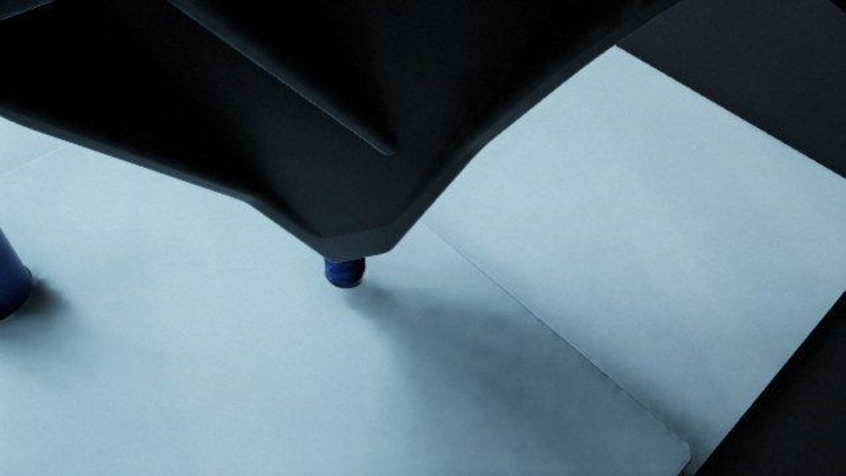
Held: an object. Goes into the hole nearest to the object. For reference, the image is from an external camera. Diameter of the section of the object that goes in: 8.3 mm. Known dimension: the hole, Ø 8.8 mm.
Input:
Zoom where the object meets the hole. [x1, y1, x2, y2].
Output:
[290, 220, 430, 360]
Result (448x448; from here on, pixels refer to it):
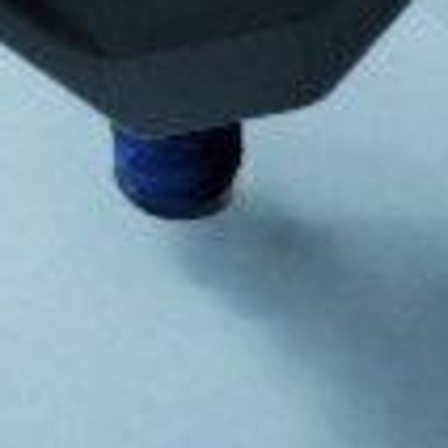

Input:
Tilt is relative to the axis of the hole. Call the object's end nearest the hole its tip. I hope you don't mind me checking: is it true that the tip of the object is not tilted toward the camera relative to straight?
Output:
Yes

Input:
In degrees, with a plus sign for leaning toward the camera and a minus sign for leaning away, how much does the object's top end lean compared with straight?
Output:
+7°

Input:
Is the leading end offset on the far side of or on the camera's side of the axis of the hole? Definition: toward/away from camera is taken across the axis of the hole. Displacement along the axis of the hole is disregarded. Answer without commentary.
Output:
camera's side

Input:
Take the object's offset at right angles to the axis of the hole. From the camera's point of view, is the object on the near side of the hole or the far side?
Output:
The near side.
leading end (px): (179, 154)
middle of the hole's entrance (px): (183, 165)
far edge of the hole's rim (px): (180, 112)
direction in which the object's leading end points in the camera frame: [-0.05, 0.53, 0.85]
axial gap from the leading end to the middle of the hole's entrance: 6.6 mm
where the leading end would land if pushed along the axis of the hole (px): (181, 214)
